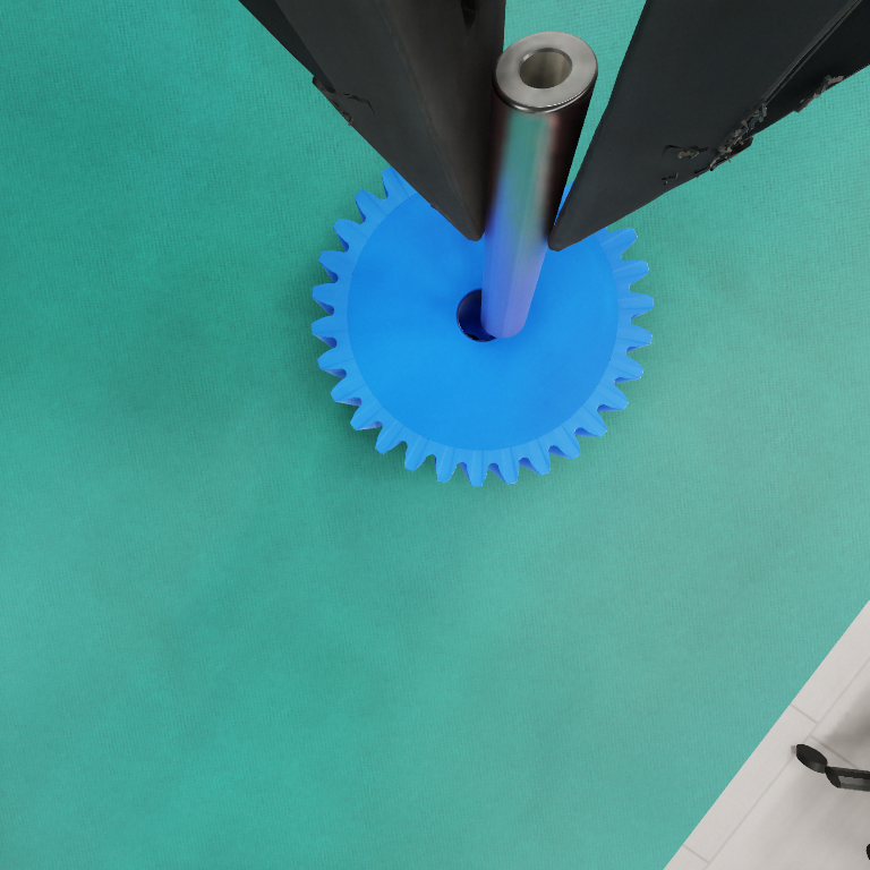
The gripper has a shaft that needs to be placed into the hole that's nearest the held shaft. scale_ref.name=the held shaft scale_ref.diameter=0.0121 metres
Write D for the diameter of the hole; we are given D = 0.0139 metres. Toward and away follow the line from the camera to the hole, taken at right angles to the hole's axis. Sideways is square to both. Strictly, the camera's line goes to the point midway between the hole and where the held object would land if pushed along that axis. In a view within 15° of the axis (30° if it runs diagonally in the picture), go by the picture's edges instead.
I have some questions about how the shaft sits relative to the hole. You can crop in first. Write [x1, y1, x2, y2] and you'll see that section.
[410, 160, 640, 390]
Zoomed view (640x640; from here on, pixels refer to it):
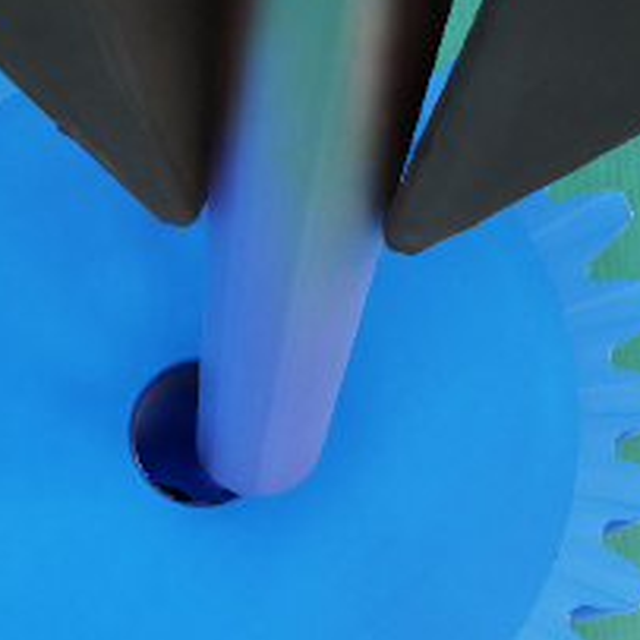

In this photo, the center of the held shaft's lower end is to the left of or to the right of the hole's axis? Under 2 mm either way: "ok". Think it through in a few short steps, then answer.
Bottom at (258, 441), hole at (202, 432)
Gap along the axis ≈ 3.0 mm
Pushed straight in, it lands at (252, 451)
Its miss has a component of 52.7 px to the right
Scale that way ≈ 9.86 px/mm
Offset = 52.7 / 9.86 = 5.3 mm
Answer: right

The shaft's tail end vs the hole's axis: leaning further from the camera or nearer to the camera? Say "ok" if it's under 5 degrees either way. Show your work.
Bottom at (258, 441)
30 mm back along its center line: (299, 196)
If it were straight, that would be at (354, 299)
The difference has a component of 70.9 px further from the camera
At about 15.51 px/mm, that's 70.9 / 15.51 = 4.6 mm
Its tail end leans asin(4.6 / 30) = 9° that way, so its bottom points nearer to the camera
Answer: further

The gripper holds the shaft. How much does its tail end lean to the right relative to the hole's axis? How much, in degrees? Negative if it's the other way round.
-12
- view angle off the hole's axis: 19 degrees
